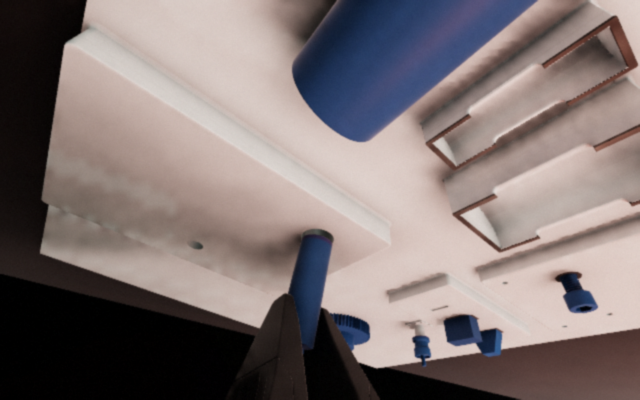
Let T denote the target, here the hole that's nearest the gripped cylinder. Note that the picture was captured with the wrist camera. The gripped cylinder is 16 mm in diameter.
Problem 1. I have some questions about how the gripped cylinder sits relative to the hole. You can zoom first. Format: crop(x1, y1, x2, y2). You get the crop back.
crop(260, 180, 400, 320)
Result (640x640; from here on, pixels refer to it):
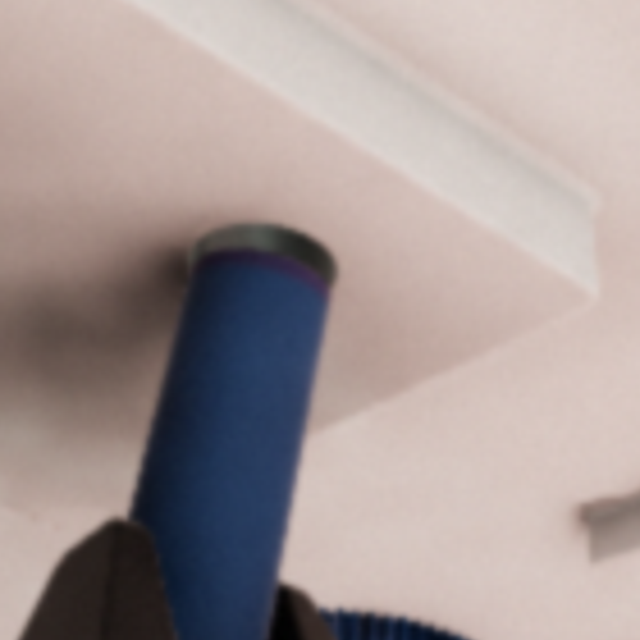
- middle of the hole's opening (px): (263,267)
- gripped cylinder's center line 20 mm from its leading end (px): (223,452)
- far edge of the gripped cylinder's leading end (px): (258,309)
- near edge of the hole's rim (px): (268,224)
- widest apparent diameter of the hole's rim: 148 px
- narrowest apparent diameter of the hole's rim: 82 px
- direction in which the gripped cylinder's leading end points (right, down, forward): [0.19, -0.82, 0.54]
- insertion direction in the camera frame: [0.09, -0.75, 0.66]
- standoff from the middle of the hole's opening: 3.0 mm
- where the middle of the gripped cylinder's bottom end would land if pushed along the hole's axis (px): (264,258)
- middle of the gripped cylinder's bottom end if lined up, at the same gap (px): (260,289)

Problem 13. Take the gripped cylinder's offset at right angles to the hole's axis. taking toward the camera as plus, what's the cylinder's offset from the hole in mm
+1.9 mm

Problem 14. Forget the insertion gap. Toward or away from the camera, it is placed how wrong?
Too much toward the camera

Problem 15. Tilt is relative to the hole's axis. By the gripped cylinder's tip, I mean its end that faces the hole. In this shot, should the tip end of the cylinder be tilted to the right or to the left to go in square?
It should be tilted to the left.

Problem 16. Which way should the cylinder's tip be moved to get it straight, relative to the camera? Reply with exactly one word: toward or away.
away

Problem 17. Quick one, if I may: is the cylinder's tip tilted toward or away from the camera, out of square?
Toward
